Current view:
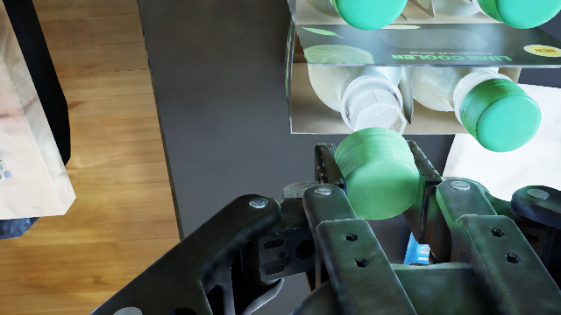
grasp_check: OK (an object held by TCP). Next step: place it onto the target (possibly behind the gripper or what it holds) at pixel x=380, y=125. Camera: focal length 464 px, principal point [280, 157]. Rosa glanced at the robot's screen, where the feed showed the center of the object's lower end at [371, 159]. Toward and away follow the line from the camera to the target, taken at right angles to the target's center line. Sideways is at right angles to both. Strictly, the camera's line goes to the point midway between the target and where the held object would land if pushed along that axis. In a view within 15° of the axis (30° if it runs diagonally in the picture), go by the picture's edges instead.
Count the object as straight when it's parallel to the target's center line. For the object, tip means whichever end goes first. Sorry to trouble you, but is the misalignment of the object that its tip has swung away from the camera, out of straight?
No
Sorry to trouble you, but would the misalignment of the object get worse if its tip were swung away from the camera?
No
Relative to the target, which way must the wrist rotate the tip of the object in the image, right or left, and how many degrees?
Left, 2 degrees
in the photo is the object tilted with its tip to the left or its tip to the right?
right
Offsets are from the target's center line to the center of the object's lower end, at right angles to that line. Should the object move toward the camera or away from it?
away
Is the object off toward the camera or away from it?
toward
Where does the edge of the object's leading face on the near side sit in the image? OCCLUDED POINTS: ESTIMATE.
[358, 129]
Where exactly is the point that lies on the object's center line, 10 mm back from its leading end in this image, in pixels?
[376, 177]
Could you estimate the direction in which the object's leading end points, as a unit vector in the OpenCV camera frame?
[-0.01, -0.58, 0.81]
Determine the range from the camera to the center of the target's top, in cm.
18.6 cm
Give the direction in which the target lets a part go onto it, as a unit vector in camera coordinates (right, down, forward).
[0.00, -0.49, 0.87]
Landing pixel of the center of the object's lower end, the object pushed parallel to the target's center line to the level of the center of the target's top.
[358, 123]
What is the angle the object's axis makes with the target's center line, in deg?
6
